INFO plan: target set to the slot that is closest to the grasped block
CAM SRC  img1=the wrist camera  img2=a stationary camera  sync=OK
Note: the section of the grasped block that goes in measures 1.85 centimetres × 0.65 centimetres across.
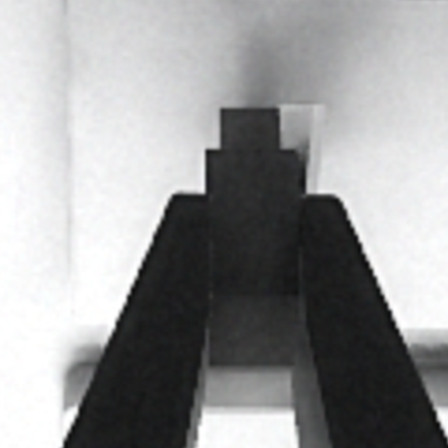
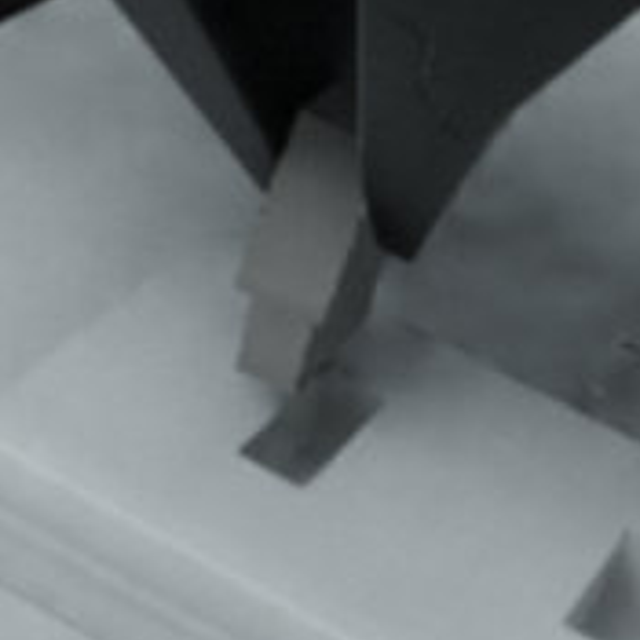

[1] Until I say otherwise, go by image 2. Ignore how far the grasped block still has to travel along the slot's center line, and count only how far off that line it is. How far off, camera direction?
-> 5.3 mm too far from the camera.

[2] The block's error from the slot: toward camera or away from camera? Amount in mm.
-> Away from camera, 5.3 mm.

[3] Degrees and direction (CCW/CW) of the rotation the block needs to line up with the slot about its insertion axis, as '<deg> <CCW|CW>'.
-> 3 CW

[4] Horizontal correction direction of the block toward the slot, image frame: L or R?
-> R
